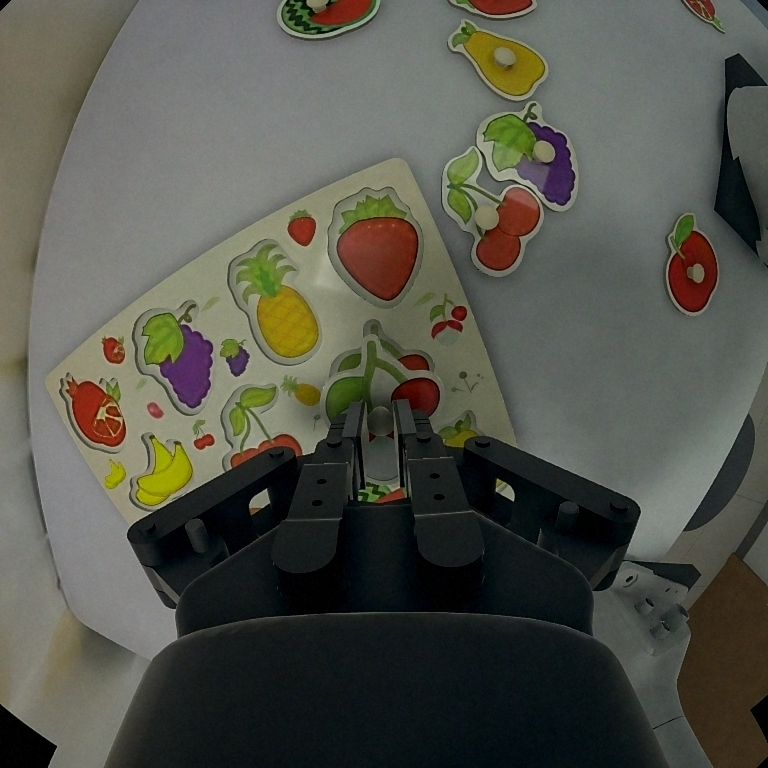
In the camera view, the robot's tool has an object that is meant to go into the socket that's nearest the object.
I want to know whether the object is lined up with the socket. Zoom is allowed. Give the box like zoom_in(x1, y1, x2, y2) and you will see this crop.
zoom_in(200, 200, 470, 470)
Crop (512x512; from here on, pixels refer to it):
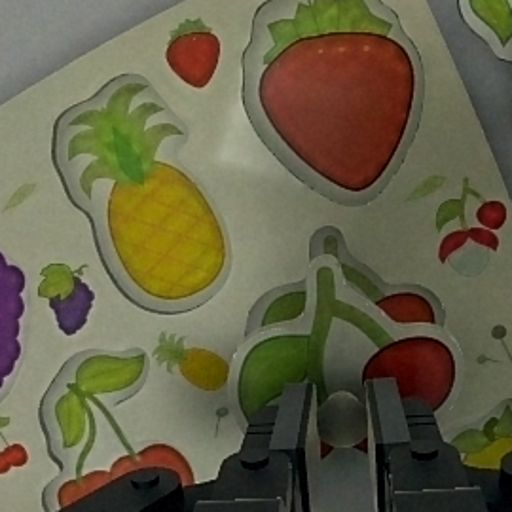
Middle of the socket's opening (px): (338, 365)
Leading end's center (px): (336, 410)
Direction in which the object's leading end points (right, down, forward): [-0.02, -0.40, 0.92]
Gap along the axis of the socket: 33.3 mm
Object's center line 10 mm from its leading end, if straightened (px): (336, 426)
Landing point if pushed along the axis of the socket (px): (337, 367)
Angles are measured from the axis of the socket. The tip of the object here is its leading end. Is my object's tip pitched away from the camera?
No.
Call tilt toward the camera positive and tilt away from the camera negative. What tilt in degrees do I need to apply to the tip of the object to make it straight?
-7°
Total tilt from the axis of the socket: 7 deg
